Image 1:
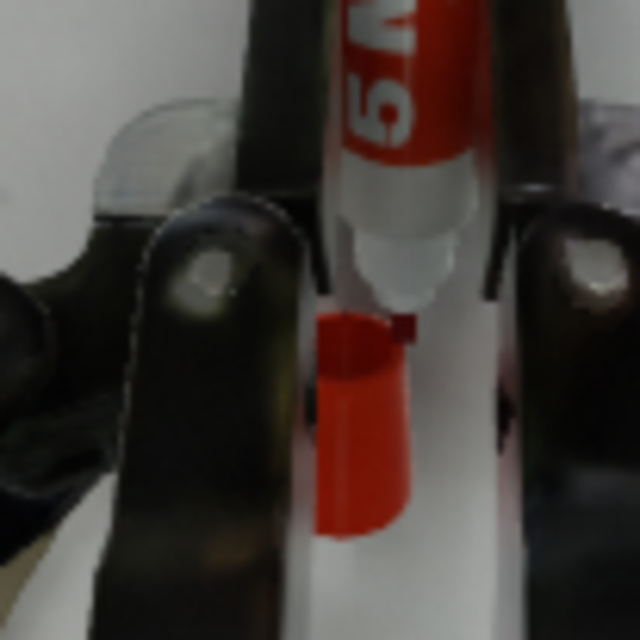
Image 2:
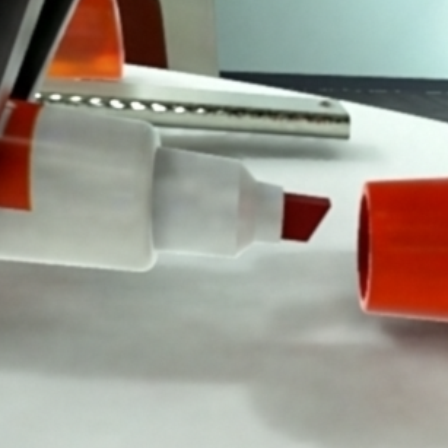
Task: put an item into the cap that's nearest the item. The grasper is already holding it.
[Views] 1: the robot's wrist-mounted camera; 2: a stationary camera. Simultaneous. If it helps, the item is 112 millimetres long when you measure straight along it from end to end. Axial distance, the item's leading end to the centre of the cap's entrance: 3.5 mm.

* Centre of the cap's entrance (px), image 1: (344, 346)
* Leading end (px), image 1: (403, 334)
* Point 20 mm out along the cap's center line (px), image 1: (346, 210)
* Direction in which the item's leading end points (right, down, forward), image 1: [-0.03, 0.84, 0.54]
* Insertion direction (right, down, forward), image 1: [-0.04, 0.89, 0.46]
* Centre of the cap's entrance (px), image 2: (363, 248)
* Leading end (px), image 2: (329, 214)
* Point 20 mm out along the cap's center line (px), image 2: (182, 242)
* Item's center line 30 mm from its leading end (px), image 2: (57, 179)
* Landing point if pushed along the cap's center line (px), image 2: (358, 215)
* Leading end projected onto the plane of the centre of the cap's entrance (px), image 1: (402, 356)

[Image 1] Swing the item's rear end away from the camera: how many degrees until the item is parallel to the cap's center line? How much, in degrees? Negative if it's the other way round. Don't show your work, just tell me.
5

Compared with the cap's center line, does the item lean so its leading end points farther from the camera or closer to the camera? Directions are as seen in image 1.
Farther

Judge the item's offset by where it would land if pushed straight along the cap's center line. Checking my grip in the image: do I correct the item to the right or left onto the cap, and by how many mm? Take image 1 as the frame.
Left, 7.1 mm

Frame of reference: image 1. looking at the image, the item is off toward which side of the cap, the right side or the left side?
the right side

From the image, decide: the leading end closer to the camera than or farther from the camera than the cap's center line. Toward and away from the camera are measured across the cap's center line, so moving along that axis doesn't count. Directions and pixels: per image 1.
Closer

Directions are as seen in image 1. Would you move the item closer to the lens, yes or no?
No
